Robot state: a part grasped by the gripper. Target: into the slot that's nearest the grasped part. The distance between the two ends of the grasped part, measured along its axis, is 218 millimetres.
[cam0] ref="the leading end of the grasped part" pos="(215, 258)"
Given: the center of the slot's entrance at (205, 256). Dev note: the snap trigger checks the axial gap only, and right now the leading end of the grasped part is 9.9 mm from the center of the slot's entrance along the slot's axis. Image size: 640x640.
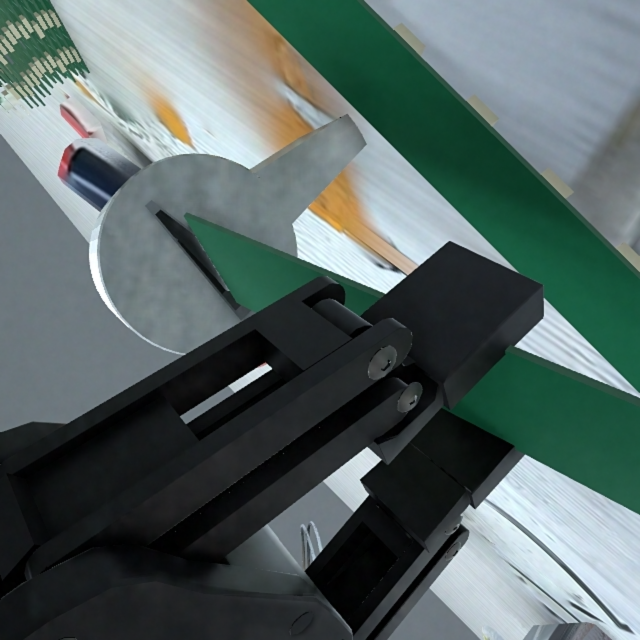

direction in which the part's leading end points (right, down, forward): [-0.72, -0.35, 0.60]
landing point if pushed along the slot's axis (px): (206, 258)
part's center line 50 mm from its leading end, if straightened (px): (290, 257)
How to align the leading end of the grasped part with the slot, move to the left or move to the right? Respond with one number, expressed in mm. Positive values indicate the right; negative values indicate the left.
-0.2
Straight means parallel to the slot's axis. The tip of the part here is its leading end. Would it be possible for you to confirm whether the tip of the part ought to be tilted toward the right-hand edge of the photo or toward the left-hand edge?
It ought to be tilted toward the right-hand edge.
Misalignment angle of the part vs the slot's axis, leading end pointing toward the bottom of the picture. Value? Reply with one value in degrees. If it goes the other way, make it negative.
-17
